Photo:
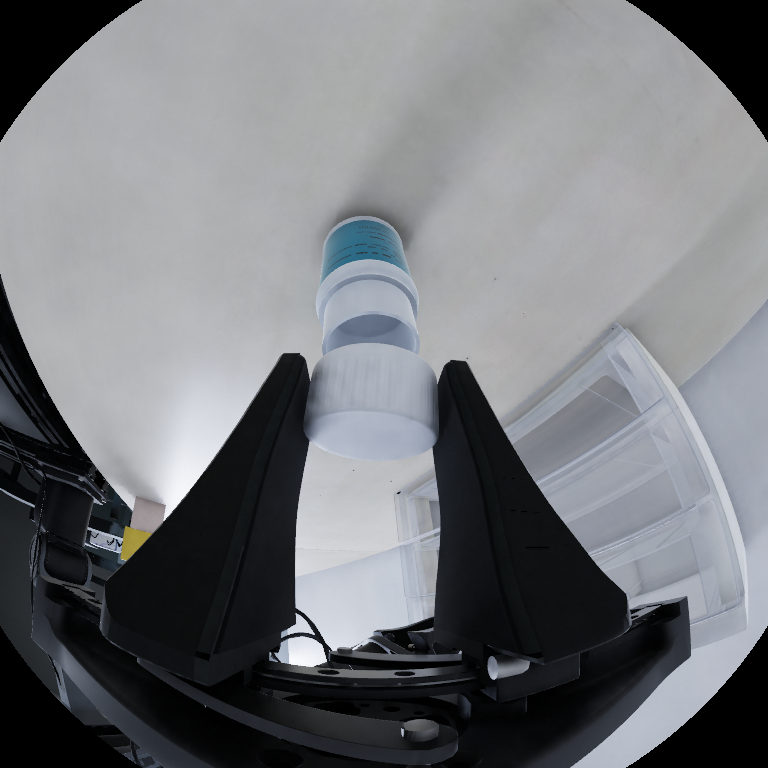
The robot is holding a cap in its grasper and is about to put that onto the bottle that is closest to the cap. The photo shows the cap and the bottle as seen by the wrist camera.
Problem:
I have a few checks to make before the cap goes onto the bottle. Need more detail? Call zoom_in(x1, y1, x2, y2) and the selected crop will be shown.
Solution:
zoom_in(270, 290, 480, 500)
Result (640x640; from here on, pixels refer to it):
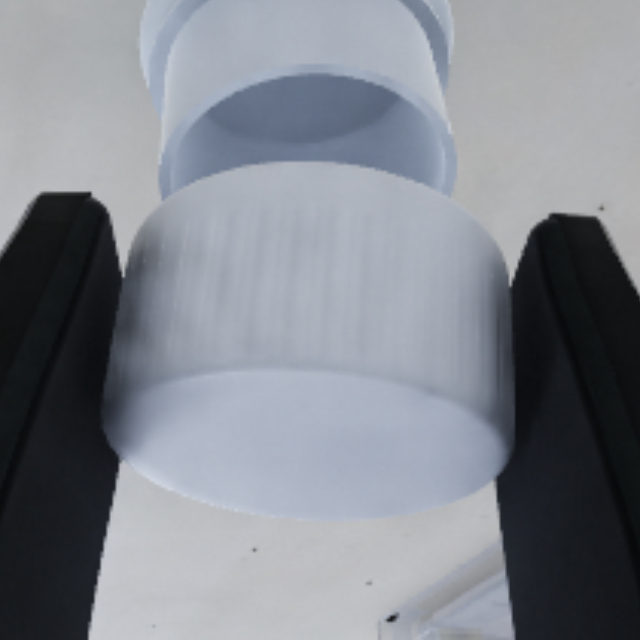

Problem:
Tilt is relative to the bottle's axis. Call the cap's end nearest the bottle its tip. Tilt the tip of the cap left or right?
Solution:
Left
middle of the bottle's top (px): (308, 182)
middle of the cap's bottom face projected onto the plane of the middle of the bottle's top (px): (309, 184)
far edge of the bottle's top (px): (317, 277)
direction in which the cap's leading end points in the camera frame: [0.04, -0.84, 0.54]
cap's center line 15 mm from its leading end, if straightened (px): (330, 417)

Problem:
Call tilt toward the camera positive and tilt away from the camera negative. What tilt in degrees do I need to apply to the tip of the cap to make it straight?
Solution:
-6°

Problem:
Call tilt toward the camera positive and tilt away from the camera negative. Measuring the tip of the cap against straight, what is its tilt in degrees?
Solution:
+6°
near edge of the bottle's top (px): (298, 63)
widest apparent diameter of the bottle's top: 299 px
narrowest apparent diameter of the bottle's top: 212 px
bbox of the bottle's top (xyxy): [159, 63, 457, 277]
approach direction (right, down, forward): [-0.09, -0.78, 0.62]
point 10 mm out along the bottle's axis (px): (315, 255)
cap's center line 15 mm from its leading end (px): (307, 426)
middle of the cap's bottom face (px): (318, 280)
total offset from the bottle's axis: 0.4 mm
